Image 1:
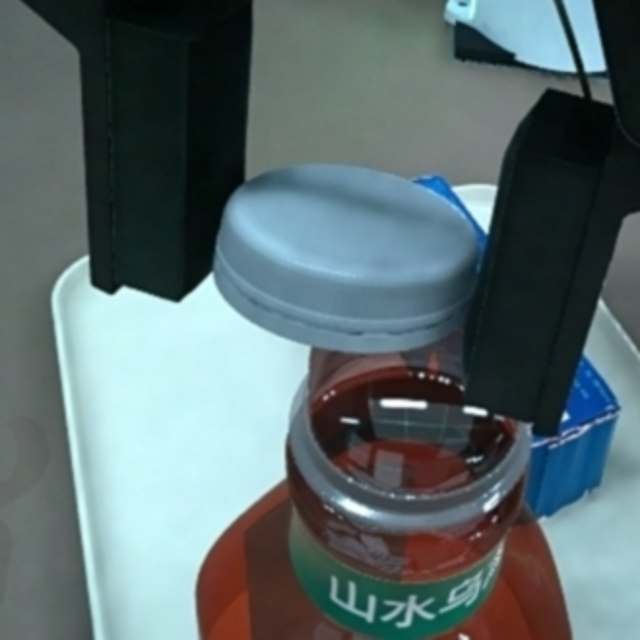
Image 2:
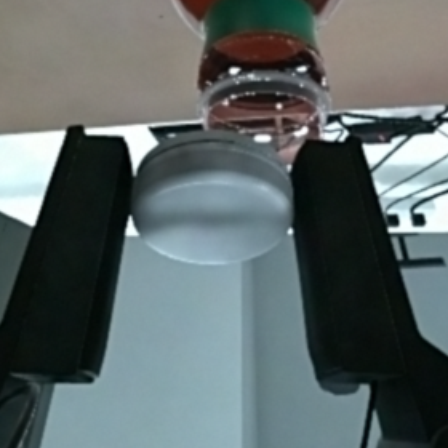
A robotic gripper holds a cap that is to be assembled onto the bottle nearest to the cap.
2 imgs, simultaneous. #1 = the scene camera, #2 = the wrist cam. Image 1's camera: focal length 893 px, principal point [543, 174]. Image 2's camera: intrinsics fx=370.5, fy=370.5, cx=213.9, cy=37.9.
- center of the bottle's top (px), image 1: [421, 362]
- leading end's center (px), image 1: [346, 279]
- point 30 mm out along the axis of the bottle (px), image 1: [440, 220]
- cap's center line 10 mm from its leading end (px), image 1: [357, 224]
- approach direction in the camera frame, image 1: [-0.17, 0.79, 0.59]
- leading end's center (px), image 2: [212, 182]
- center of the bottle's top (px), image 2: [264, 156]
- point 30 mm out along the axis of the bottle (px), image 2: [269, 280]
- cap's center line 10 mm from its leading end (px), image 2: [212, 219]
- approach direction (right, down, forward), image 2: [0.04, -0.76, 0.65]
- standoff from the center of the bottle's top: 9.6 mm
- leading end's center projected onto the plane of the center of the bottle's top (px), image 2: [214, 147]
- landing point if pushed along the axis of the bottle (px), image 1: [343, 321]
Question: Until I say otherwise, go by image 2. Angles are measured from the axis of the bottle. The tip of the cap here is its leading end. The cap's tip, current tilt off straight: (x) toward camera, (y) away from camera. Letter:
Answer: y
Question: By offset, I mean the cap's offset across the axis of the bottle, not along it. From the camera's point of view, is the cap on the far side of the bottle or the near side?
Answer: The near side
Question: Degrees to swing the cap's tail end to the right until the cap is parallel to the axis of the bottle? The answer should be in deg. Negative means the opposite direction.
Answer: -3
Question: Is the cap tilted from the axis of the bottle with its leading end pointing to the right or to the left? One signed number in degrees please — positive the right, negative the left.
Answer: -3
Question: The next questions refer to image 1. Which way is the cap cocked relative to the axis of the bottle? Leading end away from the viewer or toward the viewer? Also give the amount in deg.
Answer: 15° toward
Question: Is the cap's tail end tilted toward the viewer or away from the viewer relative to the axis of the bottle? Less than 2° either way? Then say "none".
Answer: away
